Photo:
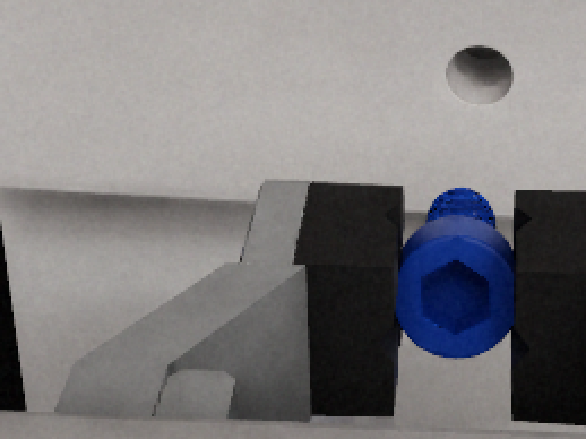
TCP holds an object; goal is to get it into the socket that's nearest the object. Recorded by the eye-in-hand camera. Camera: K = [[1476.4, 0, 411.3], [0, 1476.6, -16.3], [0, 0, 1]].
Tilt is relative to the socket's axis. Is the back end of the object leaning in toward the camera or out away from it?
toward
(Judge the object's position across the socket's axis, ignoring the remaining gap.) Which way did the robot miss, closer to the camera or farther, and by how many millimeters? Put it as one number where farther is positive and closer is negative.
+1.7 mm
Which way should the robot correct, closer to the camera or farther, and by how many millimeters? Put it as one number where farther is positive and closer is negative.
-1.7 mm
